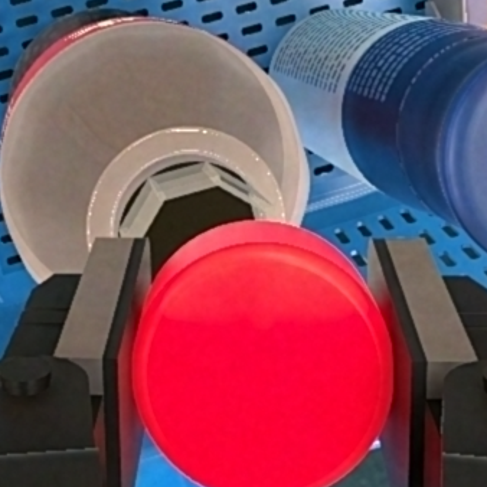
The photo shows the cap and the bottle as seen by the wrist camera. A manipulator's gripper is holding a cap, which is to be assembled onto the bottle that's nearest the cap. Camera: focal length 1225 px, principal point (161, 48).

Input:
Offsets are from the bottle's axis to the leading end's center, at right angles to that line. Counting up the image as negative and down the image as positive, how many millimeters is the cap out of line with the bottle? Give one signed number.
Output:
+3.6 mm
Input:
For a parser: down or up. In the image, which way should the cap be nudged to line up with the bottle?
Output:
up
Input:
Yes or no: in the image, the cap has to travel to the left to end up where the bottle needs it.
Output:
Yes
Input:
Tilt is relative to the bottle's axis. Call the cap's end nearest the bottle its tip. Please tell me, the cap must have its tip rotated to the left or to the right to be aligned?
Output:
To the left.
